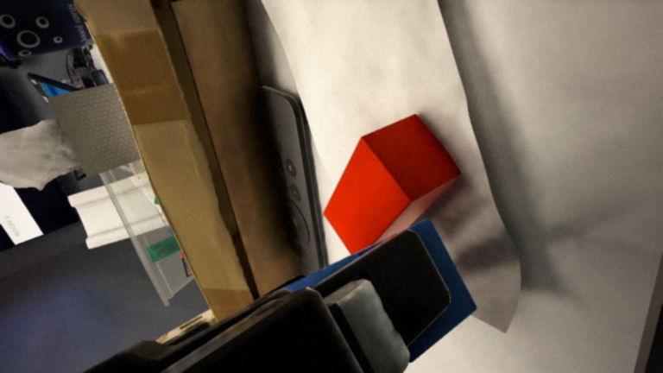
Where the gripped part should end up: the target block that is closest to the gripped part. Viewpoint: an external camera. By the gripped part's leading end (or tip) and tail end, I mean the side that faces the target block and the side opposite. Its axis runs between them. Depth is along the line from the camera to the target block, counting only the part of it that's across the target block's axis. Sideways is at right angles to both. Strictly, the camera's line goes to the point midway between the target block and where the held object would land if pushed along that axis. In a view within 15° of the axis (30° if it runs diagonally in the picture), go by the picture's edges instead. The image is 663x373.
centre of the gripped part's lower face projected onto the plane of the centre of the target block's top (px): (408, 270)
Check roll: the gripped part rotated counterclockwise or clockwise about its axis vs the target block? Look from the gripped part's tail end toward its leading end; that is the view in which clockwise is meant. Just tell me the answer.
clockwise
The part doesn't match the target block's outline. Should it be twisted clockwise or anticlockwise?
anticlockwise
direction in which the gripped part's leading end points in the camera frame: [0.77, -0.26, 0.58]
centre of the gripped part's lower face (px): (392, 280)
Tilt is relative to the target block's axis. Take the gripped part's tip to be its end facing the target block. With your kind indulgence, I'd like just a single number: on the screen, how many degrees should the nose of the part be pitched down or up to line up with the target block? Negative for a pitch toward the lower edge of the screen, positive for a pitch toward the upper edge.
+4°
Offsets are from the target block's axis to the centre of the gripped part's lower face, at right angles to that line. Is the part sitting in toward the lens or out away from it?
in
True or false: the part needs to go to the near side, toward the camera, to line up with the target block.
False
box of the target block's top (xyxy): [321, 135, 412, 264]
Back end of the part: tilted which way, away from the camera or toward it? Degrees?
Toward the camera, 9°
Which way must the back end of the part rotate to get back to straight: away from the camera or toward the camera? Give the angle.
Away from the camera, 9°
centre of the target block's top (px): (357, 208)
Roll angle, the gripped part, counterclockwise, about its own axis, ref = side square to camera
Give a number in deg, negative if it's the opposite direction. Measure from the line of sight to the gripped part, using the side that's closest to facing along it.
-8
